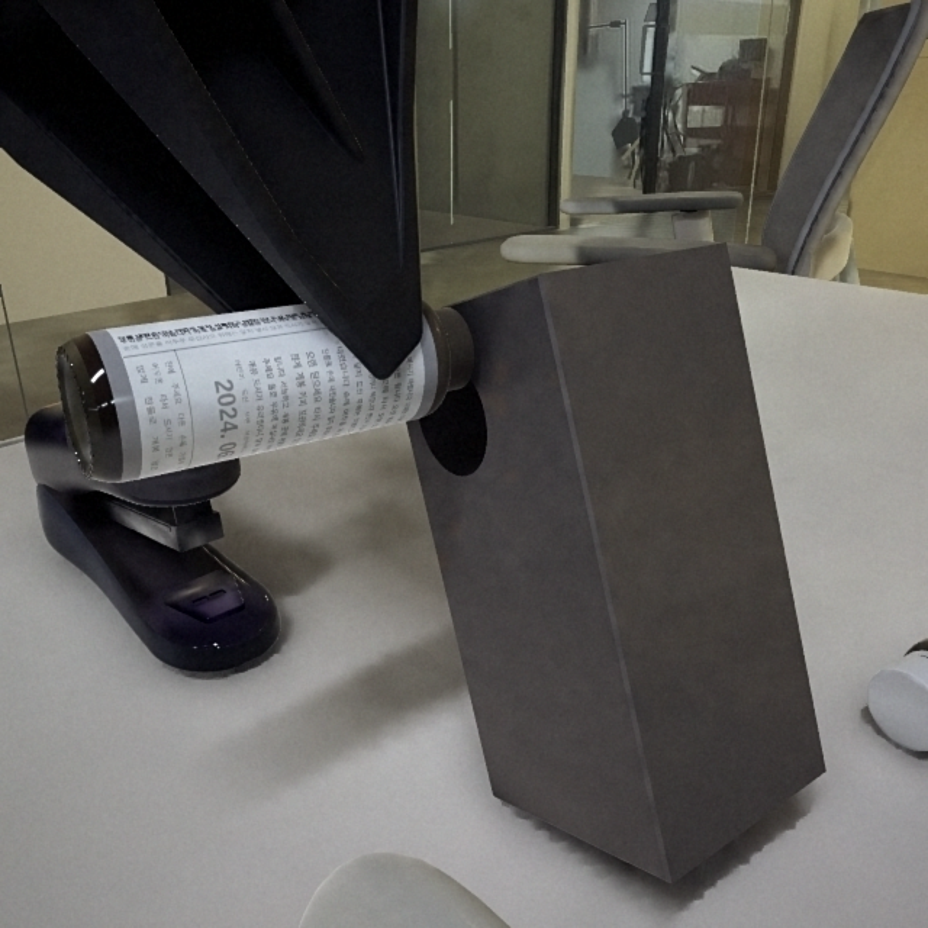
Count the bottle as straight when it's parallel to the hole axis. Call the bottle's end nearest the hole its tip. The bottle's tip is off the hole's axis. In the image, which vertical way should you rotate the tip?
Up

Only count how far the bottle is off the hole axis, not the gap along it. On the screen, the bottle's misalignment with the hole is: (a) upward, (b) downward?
(a) upward

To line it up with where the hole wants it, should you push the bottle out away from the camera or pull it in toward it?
Push out
